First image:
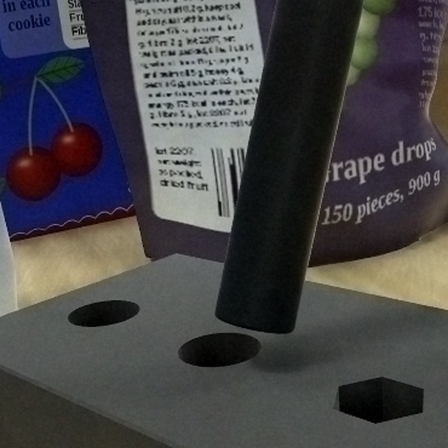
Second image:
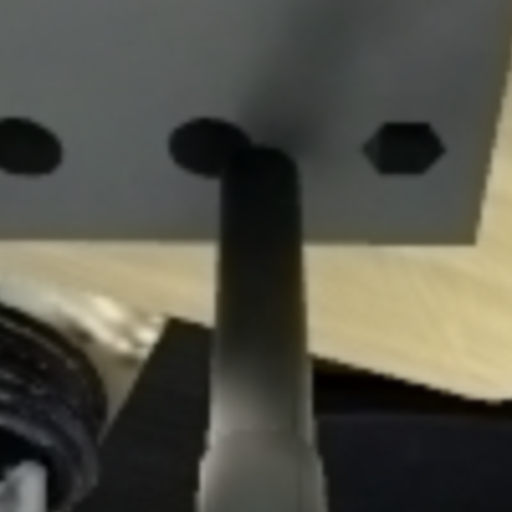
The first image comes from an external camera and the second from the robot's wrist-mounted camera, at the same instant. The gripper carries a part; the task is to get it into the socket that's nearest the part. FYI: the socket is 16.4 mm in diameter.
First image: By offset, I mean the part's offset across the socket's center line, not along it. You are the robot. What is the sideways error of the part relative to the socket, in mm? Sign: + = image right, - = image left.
+6.9 mm

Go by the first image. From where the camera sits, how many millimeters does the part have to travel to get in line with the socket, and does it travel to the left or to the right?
6.9 mm, to the left

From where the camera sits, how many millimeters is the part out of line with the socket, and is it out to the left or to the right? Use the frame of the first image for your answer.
6.9 mm, to the right

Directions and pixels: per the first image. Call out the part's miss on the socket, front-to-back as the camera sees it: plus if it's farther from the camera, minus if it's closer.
-7.2 mm

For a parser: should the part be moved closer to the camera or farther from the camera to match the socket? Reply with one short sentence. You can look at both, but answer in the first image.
It should be moved farther from the camera.

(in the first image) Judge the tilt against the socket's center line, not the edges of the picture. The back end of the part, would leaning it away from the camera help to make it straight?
No

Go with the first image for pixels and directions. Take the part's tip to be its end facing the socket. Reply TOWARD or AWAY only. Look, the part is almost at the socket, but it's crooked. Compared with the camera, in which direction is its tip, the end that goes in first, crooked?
TOWARD

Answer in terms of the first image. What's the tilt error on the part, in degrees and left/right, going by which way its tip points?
16° left

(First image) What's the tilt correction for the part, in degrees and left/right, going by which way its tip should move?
16° right
